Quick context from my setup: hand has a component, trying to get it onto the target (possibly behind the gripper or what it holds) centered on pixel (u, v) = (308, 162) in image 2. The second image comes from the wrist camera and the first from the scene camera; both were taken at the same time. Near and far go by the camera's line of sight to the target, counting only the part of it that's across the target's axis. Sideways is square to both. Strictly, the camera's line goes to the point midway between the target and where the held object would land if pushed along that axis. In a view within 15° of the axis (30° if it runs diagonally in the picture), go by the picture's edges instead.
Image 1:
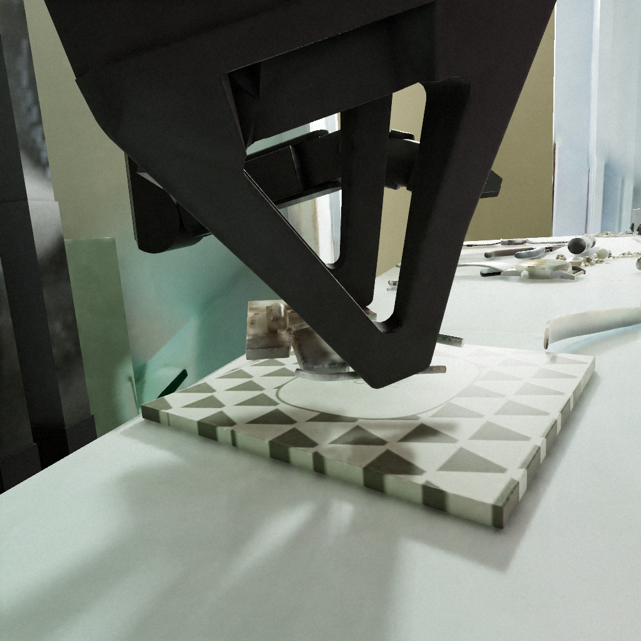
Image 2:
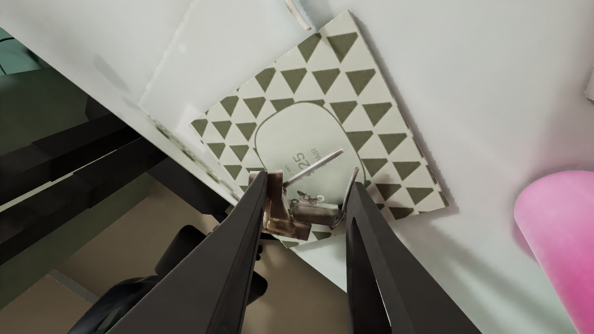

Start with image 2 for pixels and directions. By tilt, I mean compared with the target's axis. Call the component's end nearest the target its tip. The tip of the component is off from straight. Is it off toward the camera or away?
away

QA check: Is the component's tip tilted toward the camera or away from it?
The tip is tilted 5° away from the camera.

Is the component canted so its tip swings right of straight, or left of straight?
Left

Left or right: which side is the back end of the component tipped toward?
Right

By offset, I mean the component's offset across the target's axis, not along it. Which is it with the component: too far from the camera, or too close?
Too far from the camera, 12.8 mm.

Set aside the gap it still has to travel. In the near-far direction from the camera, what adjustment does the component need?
Move it nearer the camera.
